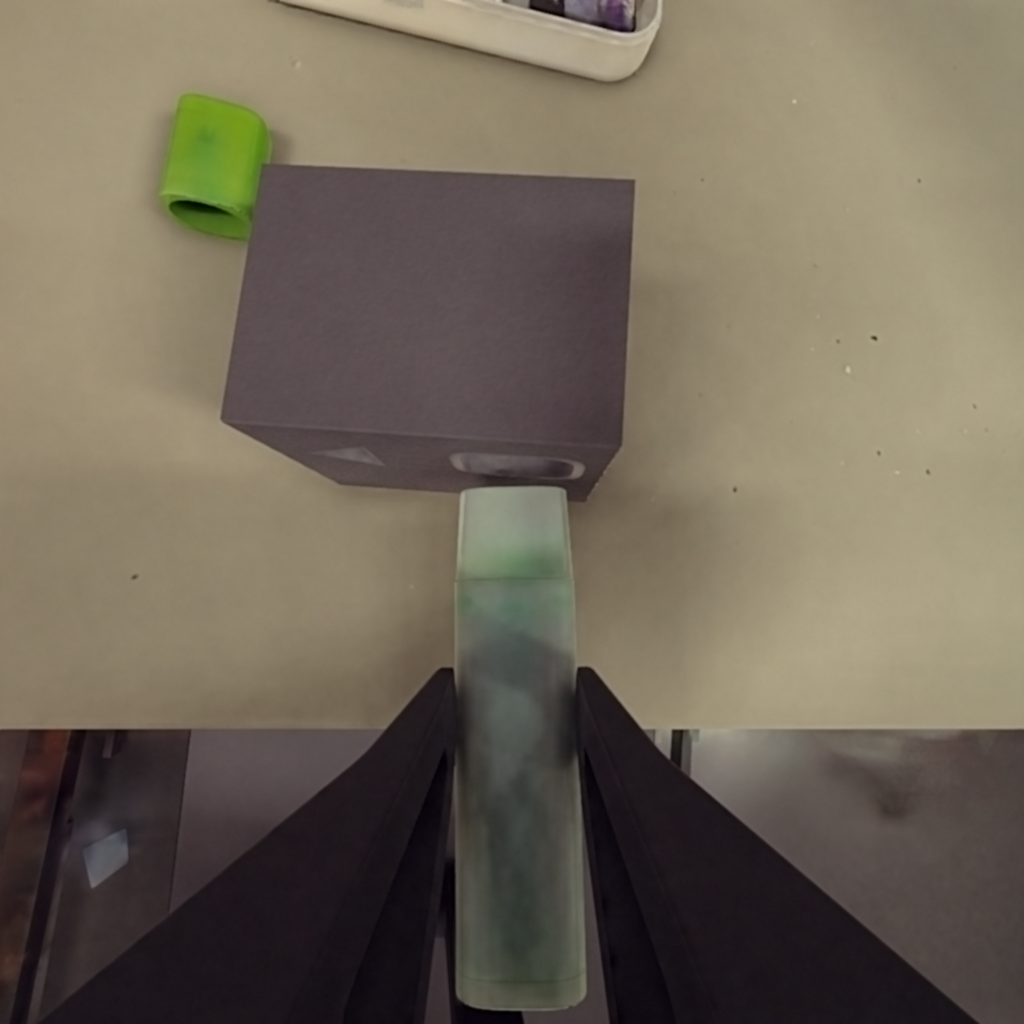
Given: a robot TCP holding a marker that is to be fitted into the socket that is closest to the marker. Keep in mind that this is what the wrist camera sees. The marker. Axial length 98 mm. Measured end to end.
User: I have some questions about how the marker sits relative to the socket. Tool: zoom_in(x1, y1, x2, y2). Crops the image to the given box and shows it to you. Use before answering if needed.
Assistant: zoom_in(120, 424, 720, 1024)
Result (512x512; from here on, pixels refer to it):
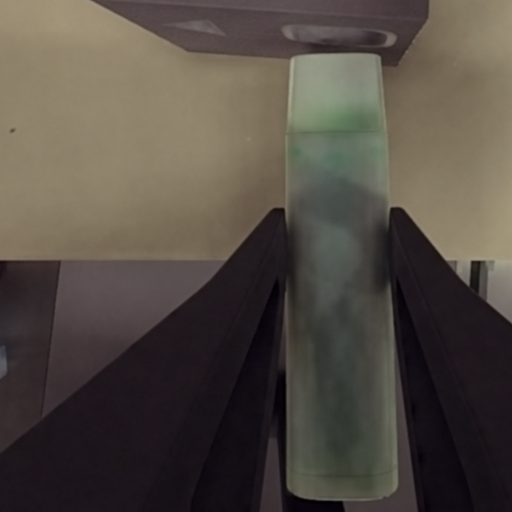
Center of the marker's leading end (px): (335, 60)
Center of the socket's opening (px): (338, 36)
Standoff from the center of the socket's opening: 7 mm
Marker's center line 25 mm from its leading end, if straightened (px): (328, 152)
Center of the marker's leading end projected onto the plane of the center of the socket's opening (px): (337, 34)

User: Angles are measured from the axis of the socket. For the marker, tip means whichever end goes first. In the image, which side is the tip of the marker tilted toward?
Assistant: Left

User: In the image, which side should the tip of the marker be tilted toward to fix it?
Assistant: Right

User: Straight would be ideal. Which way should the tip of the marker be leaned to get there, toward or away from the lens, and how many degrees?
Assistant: Toward the lens, 4°

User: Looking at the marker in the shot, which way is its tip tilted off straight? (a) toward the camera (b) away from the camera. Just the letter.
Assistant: b

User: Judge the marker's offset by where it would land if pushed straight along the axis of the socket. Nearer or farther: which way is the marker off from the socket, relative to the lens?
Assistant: Nearer

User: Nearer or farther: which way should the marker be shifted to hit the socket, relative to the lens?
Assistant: Farther
